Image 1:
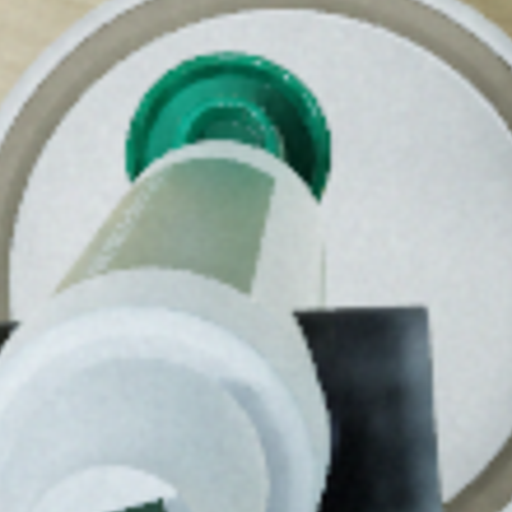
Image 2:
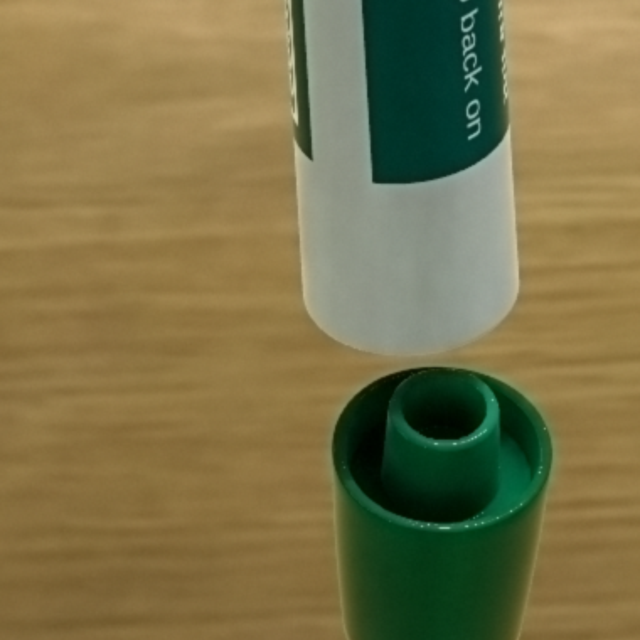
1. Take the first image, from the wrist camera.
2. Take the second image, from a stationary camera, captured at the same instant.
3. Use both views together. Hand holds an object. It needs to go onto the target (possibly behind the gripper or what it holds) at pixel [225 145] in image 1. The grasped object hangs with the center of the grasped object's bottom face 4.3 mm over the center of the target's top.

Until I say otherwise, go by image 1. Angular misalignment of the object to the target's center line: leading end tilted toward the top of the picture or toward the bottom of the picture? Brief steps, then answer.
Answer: Leading end at (219, 246)
50 mm back along its center line: (188, 337)
If it were straight, that would be at (181, 176)
The difference has a component of 159.5 px toward the bottom of the picture
At about 15.67 px/mm, that's 159.5 / 15.67 = 10.2 mm
Its tail end leans asin(10.2 / 50) = 12° that way, so its leading end points toward the top of the picture
Answer: up
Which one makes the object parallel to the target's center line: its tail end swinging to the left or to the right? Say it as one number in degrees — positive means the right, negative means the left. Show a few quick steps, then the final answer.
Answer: Leading end at (219, 246)
50 mm back along its center line: (188, 337)
If it were straight, that would be at (181, 176)
The difference has a component of 6.8 px to the right
At about 15.71 px/mm, that's 6.8 / 15.71 = 0.4 mm
Its tail end leans asin(0.4 / 50) = 0° that way
Answer: 0
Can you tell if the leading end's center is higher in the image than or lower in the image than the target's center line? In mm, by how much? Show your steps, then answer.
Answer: Leading end at (219, 246), target at (225, 145)
Gap along the axis ≈ 4.3 mm
Pushed straight on, it lands at (221, 251)
Its miss has a component of 105.4 px toward the bottom of the picture
Scale that way ≈ 11.37 px/mm
Offset = 105.4 / 11.37 = 9.3 mm
Answer: 9.3 mm lower
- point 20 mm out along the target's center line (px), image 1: (214, 111)
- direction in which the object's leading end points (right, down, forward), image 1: [0.05, -0.05, 1.00]
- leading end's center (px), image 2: (411, 294)
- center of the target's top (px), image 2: (444, 406)
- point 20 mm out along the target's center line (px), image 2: (452, 244)
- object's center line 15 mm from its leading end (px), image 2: (402, 149)
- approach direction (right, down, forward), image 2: [-0.06, 0.71, 0.70]
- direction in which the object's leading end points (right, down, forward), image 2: [0.02, 0.83, 0.56]
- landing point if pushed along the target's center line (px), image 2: (410, 328)
